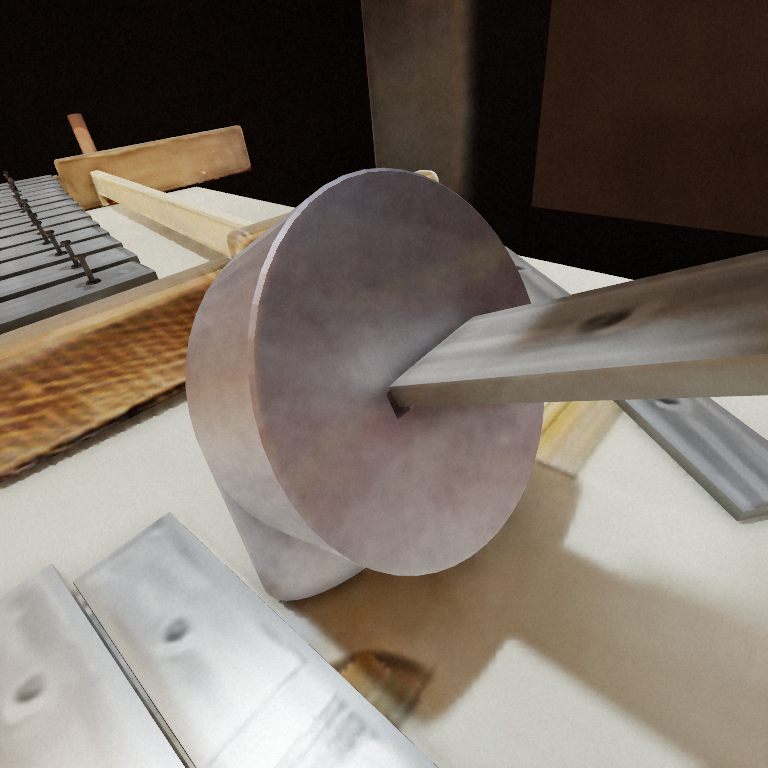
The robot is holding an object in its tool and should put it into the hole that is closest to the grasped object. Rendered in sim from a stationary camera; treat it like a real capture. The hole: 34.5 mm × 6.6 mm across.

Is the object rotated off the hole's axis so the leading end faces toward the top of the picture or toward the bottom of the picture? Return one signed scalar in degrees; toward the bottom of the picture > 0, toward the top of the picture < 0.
0
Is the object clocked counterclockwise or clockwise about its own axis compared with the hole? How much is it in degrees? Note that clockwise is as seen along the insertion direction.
3° counterclockwise
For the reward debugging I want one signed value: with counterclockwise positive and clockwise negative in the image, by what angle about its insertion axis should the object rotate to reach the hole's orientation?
-3°
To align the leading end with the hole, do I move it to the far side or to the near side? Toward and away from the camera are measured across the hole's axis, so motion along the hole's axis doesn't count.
far side
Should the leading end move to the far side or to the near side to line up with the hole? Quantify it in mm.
1 mm to the far side
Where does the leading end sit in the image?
(439, 356)
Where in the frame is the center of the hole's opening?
(440, 367)
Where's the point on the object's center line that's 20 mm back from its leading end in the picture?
(516, 345)
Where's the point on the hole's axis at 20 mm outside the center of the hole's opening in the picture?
(515, 357)
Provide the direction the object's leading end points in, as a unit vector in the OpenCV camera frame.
[-0.63, 0.06, 0.77]
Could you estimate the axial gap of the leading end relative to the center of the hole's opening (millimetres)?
1
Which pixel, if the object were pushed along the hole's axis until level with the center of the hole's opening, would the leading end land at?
(435, 357)
